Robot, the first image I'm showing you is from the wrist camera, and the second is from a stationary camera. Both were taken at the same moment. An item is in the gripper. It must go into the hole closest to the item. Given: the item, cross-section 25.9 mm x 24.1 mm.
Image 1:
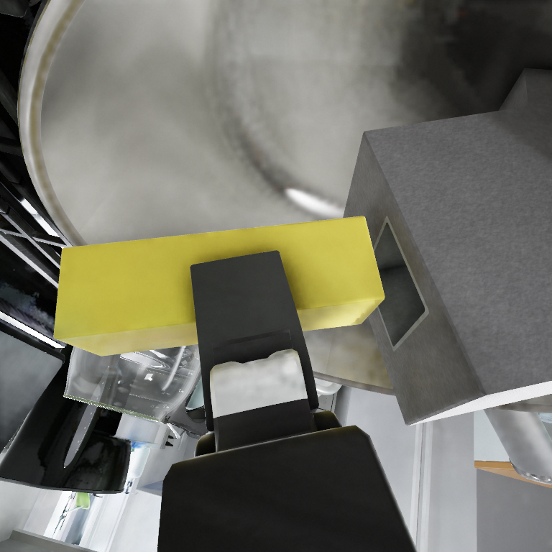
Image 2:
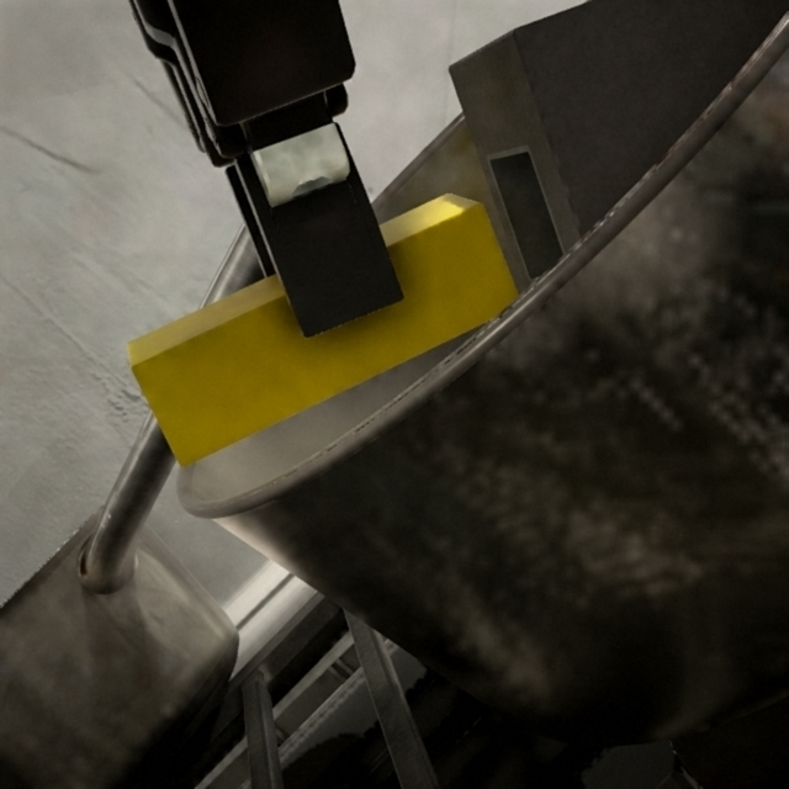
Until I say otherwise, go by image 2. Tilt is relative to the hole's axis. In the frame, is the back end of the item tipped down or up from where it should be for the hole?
down
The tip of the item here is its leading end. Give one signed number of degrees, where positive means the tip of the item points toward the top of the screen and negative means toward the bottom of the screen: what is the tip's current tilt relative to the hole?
4.0
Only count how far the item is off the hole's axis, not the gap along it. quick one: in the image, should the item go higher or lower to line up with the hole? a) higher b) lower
a
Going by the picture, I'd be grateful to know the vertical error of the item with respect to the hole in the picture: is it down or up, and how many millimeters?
Down, 2.1 mm
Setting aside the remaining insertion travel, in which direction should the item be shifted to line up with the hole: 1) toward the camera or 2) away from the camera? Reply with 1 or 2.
1
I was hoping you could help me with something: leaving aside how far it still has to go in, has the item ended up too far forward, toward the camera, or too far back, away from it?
back
